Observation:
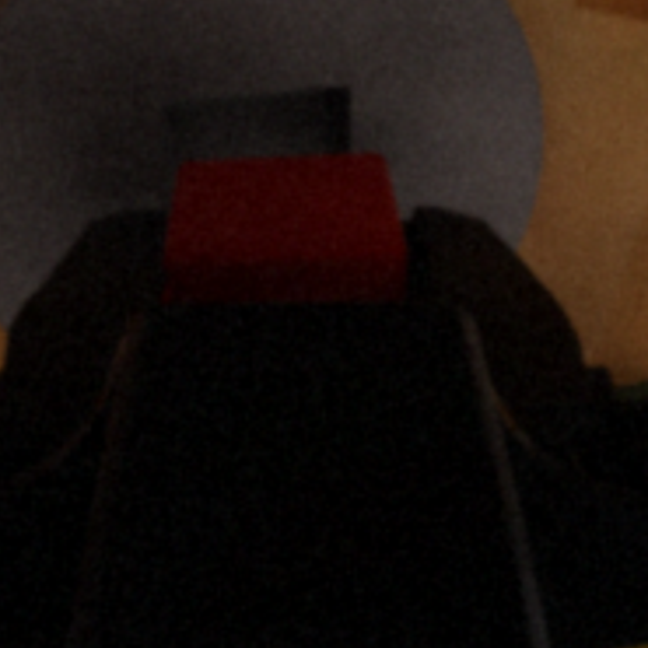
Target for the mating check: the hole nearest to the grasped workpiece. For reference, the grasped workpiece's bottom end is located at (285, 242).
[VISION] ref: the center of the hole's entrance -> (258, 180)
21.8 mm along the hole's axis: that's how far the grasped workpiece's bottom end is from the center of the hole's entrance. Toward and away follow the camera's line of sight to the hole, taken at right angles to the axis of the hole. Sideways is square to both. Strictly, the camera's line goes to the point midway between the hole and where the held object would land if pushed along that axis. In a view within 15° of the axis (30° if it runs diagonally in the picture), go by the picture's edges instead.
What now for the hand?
Tilt the grasped workpiece's back end 10.9° to the right, pivoting on its leading end. Then push it straight in.
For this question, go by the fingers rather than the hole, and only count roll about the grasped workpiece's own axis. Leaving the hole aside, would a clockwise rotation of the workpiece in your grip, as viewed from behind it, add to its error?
No
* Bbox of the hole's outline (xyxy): [159, 85, 350, 271]
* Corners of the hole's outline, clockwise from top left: (159, 102), (350, 85), (350, 252), (170, 271)
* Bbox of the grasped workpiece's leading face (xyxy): [177, 147, 385, 329]
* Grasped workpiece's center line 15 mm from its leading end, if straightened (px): (306, 291)
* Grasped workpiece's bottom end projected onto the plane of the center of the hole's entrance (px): (259, 182)
